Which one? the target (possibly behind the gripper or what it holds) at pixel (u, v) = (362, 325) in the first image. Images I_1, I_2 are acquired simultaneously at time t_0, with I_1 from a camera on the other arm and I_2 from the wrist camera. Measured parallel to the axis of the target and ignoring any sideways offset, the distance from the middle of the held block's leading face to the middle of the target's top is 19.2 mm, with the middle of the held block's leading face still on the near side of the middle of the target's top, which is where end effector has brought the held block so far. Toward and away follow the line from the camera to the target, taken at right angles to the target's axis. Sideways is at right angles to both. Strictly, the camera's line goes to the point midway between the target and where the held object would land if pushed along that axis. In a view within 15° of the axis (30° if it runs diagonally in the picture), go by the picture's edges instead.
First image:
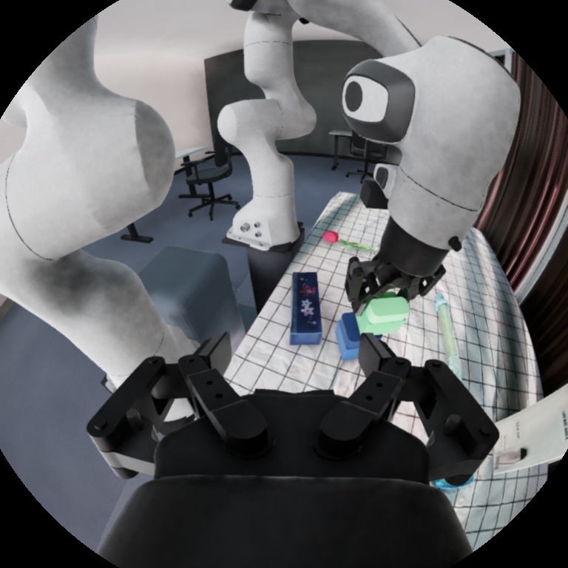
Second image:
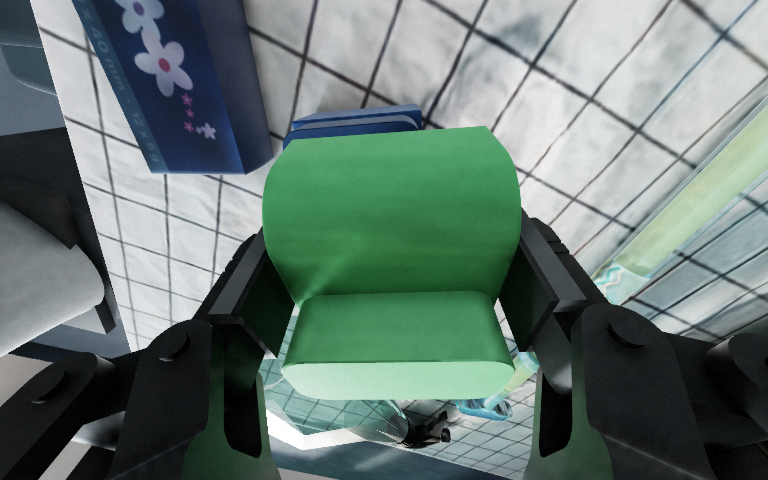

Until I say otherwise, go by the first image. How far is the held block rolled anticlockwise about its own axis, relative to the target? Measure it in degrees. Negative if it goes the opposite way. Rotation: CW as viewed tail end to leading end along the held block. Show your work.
Across its leading end, its midline runs from (356, 318) to (391, 315)
Matched to the target, that would run from (356, 319) to (391, 315)
So it's rolled about 1° clockwise
=> -1
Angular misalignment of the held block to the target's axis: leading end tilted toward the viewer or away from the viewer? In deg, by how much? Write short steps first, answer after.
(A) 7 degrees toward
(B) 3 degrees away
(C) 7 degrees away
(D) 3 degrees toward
Leading end at (374, 317)
50 mm back along its center line: (385, 299)
If it were straight, that would be at (382, 295)
The difference has a component of 2.9 px toward the viewer
At about 0.47 px/mm, that's 2.9 / 0.47 = 6.2 mm
Its tail end leans asin(6.2 / 50) = 7° that way, so its leading end points away from the viewer
=> C
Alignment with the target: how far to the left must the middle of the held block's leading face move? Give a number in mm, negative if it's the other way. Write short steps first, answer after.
Leading end at (374, 317), target at (362, 325)
Gap along the axis ≈ 19.2 mm
Pushed straight on, it lands at (371, 324)
Its miss has a component of 8.4 px to the right
Scale that way ≈ 0.59 px/mm
Offset = 8.4 / 0.59 = 14.2 mm
=> 14.2
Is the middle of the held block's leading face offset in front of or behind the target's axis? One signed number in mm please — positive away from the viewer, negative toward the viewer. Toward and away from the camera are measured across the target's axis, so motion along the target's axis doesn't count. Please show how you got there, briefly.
The first image: leading end at (374, 317), target at (362, 325)
The second image: leading end at (391, 212), target at (357, 194)
Let g be the gap along the axis, d the offset away from the first image's camera, and s the offset to the right in the first image
s ≈ 14.1 mm
In the first image it looks 18.6 mm out along the axis: 0.64 g + 0.77 d - 0.02 s = 18.6
In the second image it looks 1.6 mm out along the axis: 0.41 g - 0.91 d + 0.12 s = 1.6
Solving: g = 19.1 mm, d = 8.7 mm
=> 8.7
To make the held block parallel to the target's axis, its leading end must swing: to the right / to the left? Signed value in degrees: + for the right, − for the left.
7
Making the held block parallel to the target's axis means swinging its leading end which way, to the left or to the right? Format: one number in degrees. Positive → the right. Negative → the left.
7
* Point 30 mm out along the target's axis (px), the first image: (366, 313)
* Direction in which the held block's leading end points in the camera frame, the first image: [0.00, 0.61, 0.79]
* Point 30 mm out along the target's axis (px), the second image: (345, 225)
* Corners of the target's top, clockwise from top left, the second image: (276, 130), (422, 118), (422, 245), (310, 249)
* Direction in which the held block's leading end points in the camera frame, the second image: [0.02, -0.67, 0.74]
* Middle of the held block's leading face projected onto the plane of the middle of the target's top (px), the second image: (393, 194)
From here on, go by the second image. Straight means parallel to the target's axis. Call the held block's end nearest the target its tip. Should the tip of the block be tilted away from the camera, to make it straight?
Yes
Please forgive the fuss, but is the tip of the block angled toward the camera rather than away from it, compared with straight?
Yes
